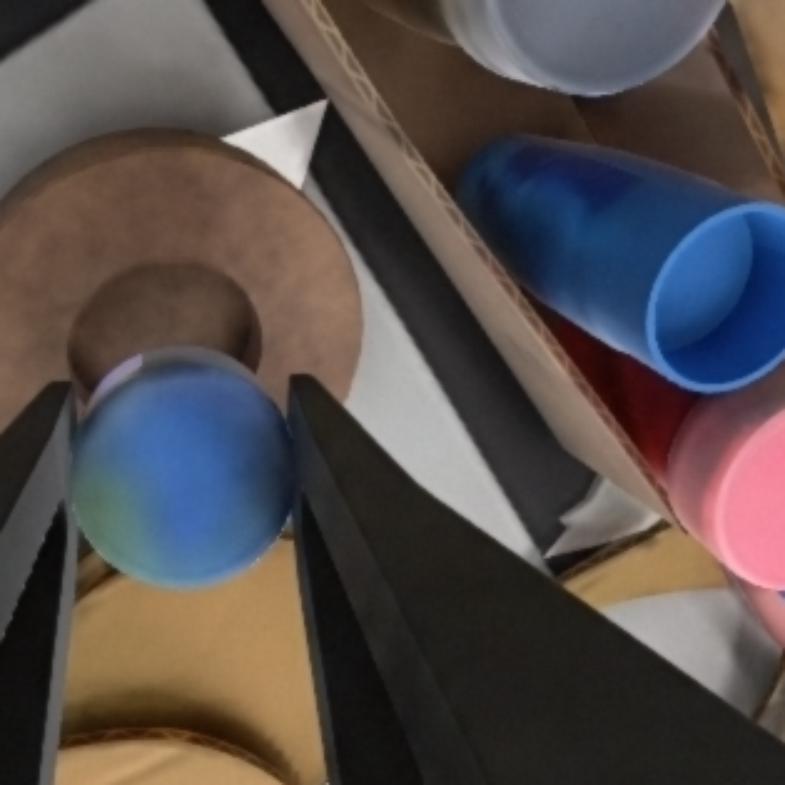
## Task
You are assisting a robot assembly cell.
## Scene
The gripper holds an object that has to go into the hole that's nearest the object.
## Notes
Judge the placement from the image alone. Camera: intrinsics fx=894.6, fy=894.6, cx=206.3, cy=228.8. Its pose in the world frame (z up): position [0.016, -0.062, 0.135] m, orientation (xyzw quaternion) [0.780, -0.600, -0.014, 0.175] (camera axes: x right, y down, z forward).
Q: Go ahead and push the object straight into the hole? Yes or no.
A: No. Tilt the object's rear end 3° to the right and 16° away from the viewer, pivoting on its leading end. Move the object 2.3 mm to the right and 7.8 mm toward the viewer. Then guide it straight in.
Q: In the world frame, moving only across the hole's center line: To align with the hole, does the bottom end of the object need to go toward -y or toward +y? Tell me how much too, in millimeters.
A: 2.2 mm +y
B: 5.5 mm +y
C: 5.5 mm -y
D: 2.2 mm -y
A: A
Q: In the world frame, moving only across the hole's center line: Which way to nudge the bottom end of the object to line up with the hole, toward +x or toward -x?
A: +x
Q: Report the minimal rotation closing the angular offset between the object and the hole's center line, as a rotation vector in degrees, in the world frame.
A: [11, -12, 0]
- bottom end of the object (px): (181, 448)
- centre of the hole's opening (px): (166, 351)
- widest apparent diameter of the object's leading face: 210 px
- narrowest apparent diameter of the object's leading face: 204 px
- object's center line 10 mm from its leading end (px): (184, 472)
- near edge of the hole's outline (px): (137, 263)
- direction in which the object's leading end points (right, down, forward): [-0.06, -0.05, 1.00]
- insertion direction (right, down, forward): [-0.19, -0.29, 0.94]
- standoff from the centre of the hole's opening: 14.0 mm
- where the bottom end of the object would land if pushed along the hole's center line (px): (166, 400)
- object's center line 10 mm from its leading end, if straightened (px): (194, 490)
